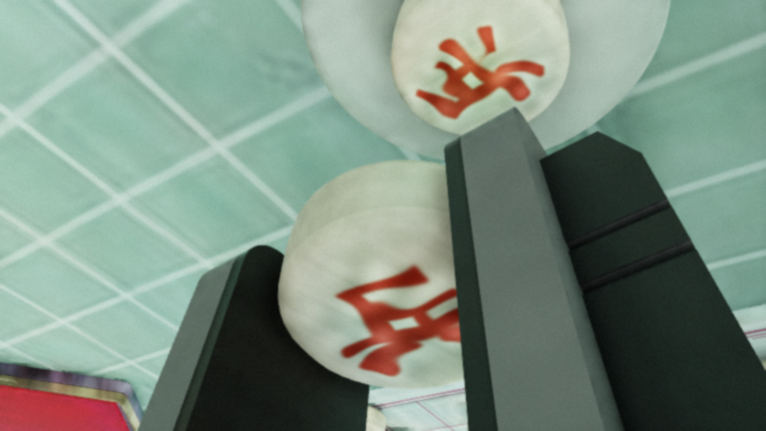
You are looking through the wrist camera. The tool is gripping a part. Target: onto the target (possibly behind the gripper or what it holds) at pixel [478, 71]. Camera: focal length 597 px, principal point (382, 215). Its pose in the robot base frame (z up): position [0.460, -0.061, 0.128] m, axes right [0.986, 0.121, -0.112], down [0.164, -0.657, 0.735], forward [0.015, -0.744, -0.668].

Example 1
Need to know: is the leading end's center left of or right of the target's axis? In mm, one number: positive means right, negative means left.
-7
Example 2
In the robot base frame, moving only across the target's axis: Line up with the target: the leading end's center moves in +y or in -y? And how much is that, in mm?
+y, 3 mm
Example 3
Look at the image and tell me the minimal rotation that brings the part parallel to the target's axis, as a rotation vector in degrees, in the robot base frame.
[9, -3, 0]
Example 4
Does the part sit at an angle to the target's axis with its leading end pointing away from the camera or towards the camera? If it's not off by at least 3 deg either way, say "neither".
Away
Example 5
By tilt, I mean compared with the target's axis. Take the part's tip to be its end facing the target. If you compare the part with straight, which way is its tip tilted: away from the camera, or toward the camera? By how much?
Away from the camera, 9 degrees
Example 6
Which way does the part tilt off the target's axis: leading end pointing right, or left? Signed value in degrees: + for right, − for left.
-4
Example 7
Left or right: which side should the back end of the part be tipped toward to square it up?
Left
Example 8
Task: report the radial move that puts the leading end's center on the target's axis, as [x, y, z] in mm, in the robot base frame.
[7.1, 3.4, 0.0]
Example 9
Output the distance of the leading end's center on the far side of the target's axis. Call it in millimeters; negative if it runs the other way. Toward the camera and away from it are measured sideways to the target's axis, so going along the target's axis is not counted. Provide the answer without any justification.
2
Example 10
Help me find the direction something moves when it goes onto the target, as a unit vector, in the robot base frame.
[0.00, 0.00, -1.00]
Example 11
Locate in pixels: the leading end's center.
(405, 249)
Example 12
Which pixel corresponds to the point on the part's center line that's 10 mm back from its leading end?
(404, 318)
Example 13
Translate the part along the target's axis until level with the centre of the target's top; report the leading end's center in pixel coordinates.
(424, 82)
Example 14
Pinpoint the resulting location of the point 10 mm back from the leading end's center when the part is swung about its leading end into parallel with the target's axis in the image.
(396, 327)
